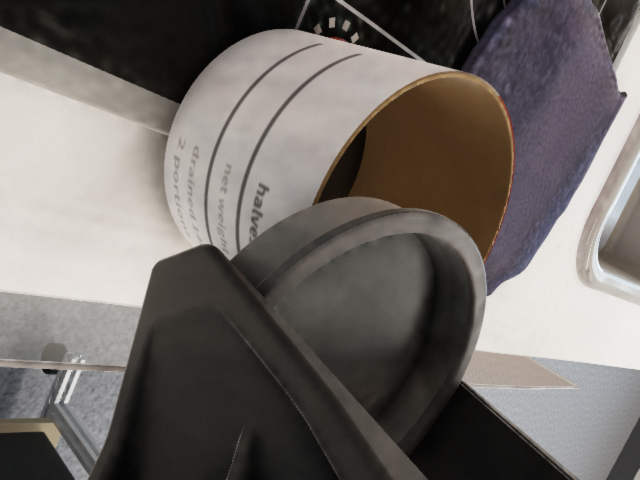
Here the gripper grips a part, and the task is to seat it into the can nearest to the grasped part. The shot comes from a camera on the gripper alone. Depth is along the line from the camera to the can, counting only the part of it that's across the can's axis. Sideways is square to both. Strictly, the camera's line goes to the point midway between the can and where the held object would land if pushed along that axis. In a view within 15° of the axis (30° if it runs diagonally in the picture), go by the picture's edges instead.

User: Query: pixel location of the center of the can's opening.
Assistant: (417, 227)
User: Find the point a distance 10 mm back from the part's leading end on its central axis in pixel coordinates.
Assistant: (346, 378)
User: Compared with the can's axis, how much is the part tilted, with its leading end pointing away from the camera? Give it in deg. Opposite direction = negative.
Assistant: 1
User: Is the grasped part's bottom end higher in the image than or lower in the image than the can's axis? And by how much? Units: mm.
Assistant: lower, 31 mm
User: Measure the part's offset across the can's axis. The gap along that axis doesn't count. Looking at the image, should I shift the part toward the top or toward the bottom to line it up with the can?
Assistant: Shift it toward the top of the image.
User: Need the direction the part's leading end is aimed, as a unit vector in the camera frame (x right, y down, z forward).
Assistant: [-0.60, -0.43, 0.67]
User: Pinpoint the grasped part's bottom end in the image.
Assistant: (312, 347)
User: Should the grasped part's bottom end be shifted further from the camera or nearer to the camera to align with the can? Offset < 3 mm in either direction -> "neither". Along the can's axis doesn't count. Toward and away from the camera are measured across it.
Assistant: further
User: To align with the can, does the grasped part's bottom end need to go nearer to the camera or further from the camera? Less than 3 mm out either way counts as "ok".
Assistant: further
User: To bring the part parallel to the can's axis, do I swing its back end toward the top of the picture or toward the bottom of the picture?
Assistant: up
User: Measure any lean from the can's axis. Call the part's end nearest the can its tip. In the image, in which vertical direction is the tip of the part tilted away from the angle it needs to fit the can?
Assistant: Up
